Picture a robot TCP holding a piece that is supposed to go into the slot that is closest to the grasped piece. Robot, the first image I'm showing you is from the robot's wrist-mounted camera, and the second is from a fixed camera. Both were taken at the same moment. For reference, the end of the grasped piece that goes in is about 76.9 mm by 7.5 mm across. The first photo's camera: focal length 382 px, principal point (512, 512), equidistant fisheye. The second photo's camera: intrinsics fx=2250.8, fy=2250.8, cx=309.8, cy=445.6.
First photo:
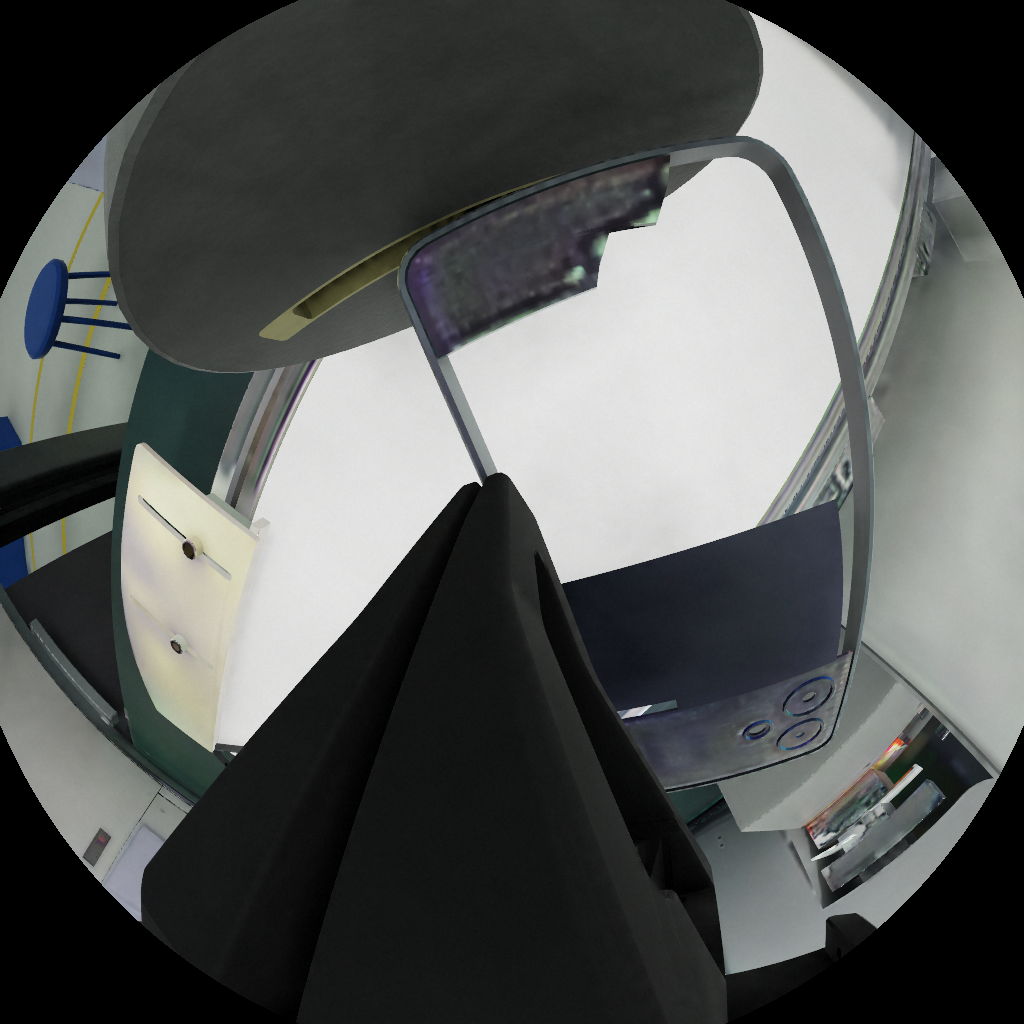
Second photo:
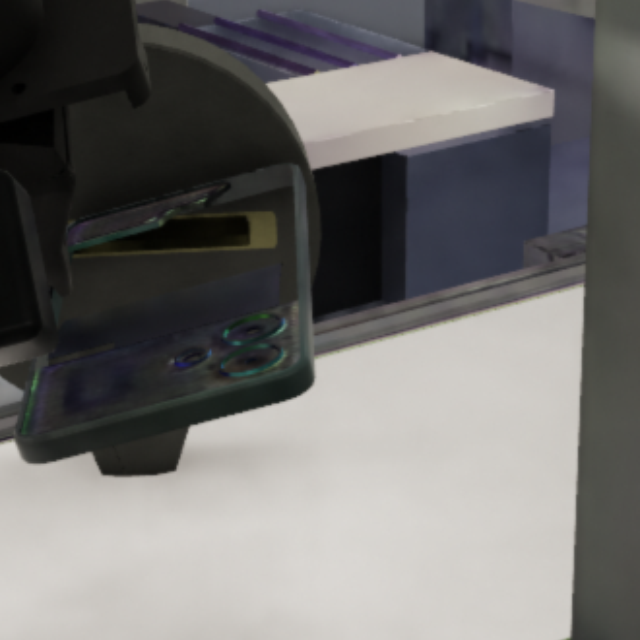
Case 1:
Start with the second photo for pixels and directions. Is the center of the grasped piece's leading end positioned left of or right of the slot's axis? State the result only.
Right
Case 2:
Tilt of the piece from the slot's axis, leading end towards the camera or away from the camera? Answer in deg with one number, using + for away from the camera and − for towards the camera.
0
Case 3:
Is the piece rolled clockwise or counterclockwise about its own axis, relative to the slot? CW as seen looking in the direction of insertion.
Counterclockwise
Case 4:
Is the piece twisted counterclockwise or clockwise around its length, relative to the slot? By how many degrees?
14° counterclockwise
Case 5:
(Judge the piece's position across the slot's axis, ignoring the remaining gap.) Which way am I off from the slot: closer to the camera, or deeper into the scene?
Closer to the camera.
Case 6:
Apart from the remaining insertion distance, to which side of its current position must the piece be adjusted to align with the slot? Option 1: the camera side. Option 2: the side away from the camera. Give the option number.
2
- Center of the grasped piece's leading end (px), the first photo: (581, 173)
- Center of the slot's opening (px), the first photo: (471, 219)
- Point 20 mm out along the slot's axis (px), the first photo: (516, 300)
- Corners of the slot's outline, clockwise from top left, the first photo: (288, 311), (650, 156), (635, 178), (311, 319)
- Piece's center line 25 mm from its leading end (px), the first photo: (641, 294)
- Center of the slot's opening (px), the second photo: (124, 236)
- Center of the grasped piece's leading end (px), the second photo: (183, 200)
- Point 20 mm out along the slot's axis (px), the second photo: (124, 257)
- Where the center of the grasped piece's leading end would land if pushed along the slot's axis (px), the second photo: (183, 196)
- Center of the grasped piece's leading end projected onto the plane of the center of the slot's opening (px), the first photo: (569, 155)
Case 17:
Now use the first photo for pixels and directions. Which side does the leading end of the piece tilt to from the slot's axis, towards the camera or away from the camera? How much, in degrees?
1° away
